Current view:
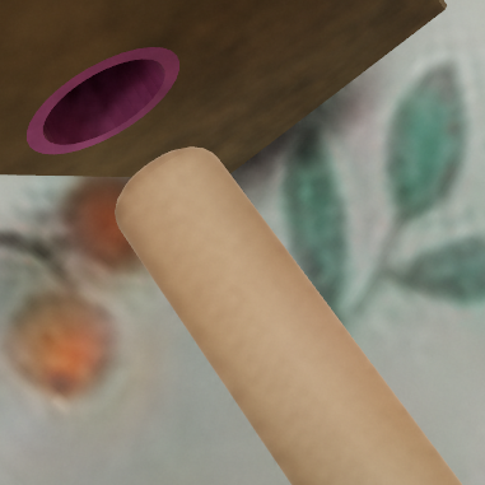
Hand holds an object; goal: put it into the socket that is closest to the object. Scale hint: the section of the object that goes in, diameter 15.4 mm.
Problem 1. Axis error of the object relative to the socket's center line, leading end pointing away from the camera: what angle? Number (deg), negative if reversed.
-1
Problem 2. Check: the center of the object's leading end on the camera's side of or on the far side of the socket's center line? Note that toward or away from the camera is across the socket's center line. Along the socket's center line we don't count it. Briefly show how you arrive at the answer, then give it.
Leading end at [150, 167], socket at [105, 104]
Gap along the axis ≈ 12.6 mm
Pushed straight in, it lands at [104, 91]
Its miss has a component of 11.7 px towards the camera
Scale that way ≈ 3.03 px/mm
Offset = 11.7 / 3.03 = 3.9 mm
Final answer: Camera's side
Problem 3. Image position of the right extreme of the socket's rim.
[164, 68]
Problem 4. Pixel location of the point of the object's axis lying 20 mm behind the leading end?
[242, 296]
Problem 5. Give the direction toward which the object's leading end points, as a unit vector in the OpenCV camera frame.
[-0.56, -0.77, 0.29]
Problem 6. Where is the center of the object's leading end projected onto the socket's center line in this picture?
[149, 178]
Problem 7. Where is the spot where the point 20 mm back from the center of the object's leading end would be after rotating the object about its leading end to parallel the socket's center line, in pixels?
[231, 302]
